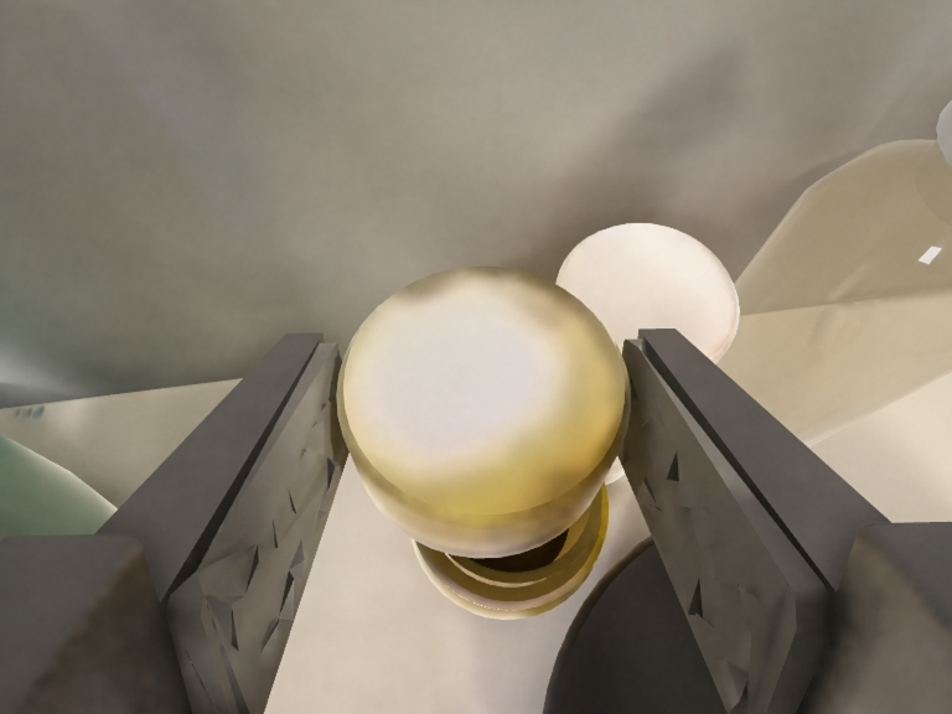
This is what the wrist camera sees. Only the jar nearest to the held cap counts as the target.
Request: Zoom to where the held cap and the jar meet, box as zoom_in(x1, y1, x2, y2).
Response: zoom_in(300, 220, 790, 710)
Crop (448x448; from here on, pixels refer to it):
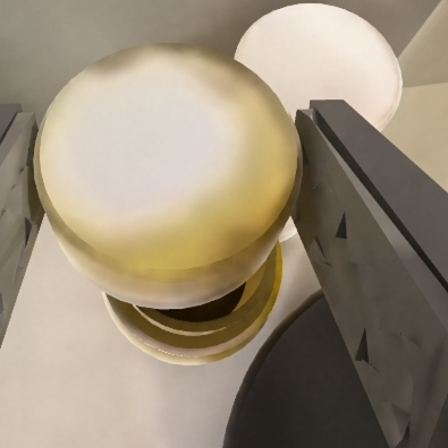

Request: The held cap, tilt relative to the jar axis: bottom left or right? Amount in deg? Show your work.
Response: Bottom at (166, 191)
10 mm back along its center line: (167, 159)
If it were straight, that would be at (166, 166)
The difference has a component of 1.5 px right
At about 8.26 px/mm, that's 1.5 / 8.26 = 0.2 mm
Its top leans asin(0.2 / 10) = 1° that way, so its bottom points left
So: 1° left

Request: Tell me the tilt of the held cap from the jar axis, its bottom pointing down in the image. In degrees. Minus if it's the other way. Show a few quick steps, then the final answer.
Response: Bottom at (166, 191)
10 mm back along its center line: (167, 159)
If it were straight, that would be at (166, 166)
The difference has a component of 8.0 px up in the image
At about 7.74 px/mm, that's 8.0 / 7.74 = 1.0 mm
Its top leans asin(1.0 / 10) = 6° that way, so its bottom points down in the image
So: 6

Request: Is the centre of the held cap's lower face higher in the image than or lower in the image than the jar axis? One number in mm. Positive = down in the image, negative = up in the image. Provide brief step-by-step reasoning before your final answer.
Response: Bottom at (166, 191), jar at (194, 244)
Gap along the axis ≈ 14.5 mm
Pushed straight on, it lands at (166, 218)
Its miss has a component of 26.1 px up in the image
Scale that way ≈ 6.14 px/mm
Offset = 26.1 / 6.14 = 4.3 mm
So: -4.3

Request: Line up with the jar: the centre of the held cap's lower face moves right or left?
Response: Right

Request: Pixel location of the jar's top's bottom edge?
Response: (196, 333)

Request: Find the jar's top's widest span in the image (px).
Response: 168

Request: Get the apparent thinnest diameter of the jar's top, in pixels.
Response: 162

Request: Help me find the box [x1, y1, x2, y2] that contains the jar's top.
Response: [113, 167, 276, 331]

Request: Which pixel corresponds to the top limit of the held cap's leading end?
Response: (165, 96)

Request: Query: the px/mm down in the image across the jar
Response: 6.3

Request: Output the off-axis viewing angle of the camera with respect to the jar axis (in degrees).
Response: 12

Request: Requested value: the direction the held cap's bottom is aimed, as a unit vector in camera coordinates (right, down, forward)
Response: [-0.01, 0.51, 0.86]
